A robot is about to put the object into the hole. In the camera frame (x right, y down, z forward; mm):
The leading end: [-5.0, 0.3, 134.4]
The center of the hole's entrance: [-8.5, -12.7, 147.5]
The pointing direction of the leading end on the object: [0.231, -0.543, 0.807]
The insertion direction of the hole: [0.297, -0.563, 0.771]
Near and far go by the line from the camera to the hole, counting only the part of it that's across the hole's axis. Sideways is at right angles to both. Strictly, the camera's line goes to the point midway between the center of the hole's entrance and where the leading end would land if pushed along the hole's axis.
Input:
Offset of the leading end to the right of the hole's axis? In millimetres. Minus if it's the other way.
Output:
9

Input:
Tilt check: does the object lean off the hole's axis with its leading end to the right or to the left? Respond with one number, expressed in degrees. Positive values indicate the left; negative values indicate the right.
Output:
2

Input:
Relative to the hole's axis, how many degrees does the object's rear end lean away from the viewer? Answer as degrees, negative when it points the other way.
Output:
-4
